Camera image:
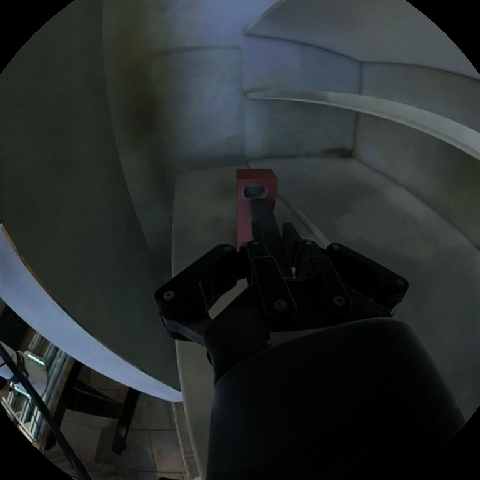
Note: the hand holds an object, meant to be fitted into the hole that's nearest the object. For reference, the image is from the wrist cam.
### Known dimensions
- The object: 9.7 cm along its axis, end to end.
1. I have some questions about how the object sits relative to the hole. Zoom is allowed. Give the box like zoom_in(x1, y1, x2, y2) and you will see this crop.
zoom_in(190, 160, 310, 280)
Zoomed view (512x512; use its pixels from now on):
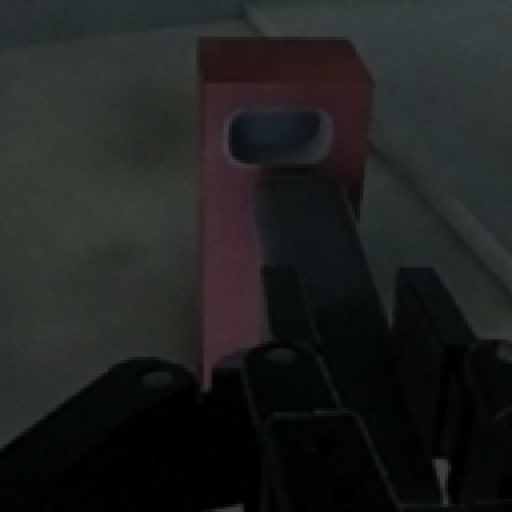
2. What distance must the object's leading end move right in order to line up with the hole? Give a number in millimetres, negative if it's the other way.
0.0
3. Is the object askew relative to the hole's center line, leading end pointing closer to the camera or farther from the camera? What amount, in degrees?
Closer, 10°
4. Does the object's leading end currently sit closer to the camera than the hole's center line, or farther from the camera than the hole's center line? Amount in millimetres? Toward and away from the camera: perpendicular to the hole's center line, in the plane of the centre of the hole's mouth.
Farther, 14.1 mm
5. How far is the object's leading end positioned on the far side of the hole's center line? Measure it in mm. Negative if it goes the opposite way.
14.1
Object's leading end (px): [293, 189]
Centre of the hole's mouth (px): [278, 137]
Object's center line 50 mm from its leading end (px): [335, 339]
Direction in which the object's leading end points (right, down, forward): [-0.11, -0.75, 0.65]
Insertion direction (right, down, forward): [-0.06, -0.64, 0.77]
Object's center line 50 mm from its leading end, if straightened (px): [326, 310]
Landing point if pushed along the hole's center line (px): [292, 184]
